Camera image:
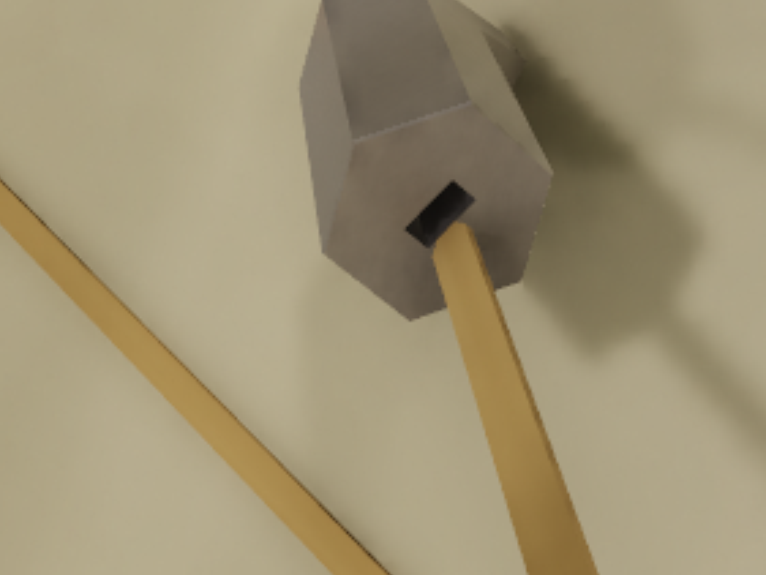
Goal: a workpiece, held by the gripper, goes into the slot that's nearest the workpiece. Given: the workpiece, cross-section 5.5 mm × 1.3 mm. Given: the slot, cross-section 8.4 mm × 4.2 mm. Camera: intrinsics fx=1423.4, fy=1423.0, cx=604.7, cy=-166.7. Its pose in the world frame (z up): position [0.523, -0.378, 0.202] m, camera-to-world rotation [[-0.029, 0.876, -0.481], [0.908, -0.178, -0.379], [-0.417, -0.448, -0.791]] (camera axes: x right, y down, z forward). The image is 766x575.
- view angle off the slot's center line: 28°

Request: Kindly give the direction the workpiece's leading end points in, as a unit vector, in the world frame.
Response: [-0.63, -0.56, -0.55]
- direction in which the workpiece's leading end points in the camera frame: [-0.26, -0.20, 0.94]

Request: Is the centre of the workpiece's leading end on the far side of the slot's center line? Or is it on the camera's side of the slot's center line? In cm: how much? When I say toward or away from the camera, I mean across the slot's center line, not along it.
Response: far side, 0.22 cm

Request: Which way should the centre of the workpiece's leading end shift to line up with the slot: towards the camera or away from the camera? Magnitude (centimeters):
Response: towards, 0.22 cm
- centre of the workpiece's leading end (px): (449, 234)
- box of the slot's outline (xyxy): [404, 179, 476, 248]

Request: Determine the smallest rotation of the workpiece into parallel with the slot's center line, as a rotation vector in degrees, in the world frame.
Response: [0, 0, 0]
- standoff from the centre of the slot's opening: 0.14 cm

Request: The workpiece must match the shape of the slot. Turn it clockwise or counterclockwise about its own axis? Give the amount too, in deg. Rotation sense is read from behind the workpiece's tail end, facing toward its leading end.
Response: 0°
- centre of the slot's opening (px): (440, 214)
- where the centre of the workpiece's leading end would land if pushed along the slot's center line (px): (447, 228)
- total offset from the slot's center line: 0.22 cm
